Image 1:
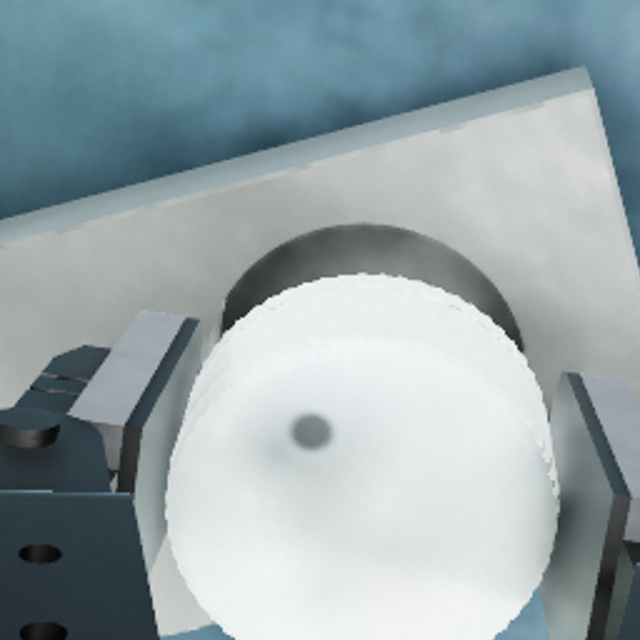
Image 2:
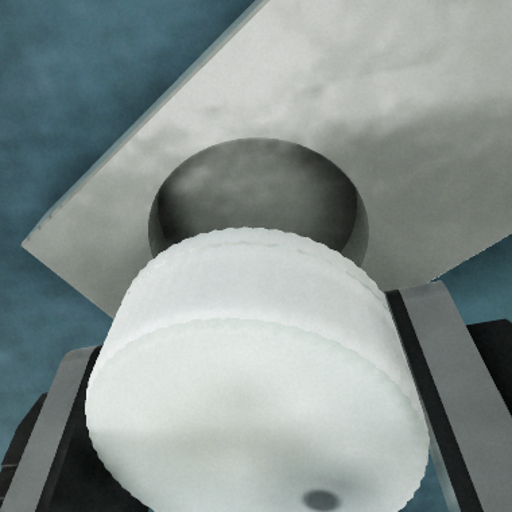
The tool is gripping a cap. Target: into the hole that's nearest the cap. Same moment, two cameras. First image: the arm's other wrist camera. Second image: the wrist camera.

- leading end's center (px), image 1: (367, 438)
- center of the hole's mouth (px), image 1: (366, 376)
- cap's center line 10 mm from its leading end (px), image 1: (364, 483)
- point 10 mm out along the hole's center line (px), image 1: (360, 409)
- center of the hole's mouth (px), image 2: (255, 240)
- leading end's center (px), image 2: (253, 342)
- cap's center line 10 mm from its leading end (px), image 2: (249, 397)
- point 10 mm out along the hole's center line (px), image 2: (255, 271)
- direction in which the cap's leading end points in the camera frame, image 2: [0.16, -0.44, 0.88]
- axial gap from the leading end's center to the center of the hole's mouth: 23.3 mm
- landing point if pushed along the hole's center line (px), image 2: (252, 254)
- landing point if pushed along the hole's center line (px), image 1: (380, 357)

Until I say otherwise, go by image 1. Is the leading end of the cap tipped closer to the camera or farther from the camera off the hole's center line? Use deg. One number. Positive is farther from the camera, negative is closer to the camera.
-1

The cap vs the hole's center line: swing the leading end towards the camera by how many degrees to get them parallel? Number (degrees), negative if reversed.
-1

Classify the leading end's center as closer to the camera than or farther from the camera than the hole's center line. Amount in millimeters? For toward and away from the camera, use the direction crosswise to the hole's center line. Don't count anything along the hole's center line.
3.0 mm closer

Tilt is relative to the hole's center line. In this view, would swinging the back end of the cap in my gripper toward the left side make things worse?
No

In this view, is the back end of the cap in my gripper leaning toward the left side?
No

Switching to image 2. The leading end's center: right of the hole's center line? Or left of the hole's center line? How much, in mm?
0.4 mm left

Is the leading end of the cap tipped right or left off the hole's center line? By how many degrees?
3° right
